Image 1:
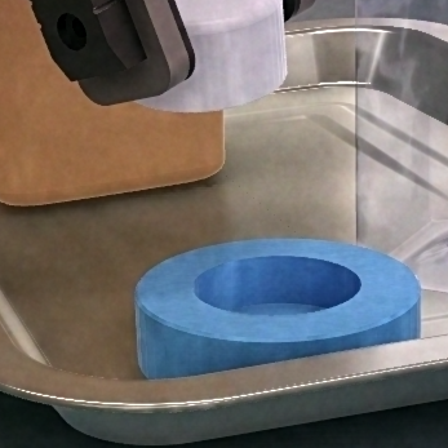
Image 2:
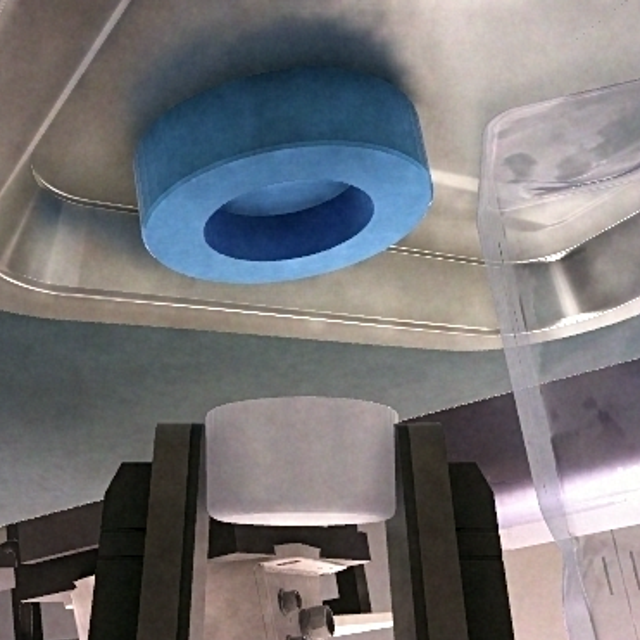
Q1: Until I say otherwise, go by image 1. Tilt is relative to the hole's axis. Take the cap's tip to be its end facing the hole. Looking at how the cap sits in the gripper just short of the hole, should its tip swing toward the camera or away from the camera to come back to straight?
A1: Its tip should swing 10° toward the camera.
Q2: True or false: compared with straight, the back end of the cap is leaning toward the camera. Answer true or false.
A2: true
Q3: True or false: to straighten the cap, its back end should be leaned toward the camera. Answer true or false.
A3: false
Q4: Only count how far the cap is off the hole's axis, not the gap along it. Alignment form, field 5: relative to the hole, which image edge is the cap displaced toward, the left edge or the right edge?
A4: Left edge
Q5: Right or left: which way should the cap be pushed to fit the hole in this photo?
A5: It should be pushed to the right.
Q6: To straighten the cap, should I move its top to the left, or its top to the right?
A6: Top to the right
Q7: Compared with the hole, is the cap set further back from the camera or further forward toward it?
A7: Further back
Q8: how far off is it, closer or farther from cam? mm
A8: farther, 4 mm
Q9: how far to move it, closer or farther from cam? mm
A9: closer, 4 mm
